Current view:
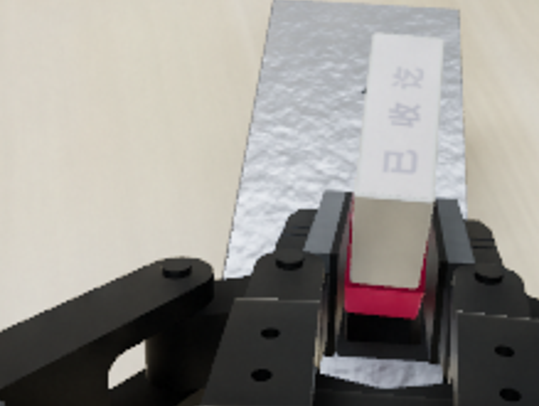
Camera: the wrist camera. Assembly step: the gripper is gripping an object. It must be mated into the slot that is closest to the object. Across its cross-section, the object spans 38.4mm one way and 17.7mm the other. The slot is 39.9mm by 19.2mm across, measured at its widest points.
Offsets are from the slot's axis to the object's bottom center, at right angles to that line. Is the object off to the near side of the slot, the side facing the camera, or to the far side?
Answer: far
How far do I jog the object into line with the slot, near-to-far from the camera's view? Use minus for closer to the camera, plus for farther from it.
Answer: -4.1 mm
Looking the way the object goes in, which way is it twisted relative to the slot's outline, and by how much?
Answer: Clockwise, 3°
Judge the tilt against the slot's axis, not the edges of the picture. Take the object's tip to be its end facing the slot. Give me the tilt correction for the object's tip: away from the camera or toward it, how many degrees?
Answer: Toward the camera, 8°
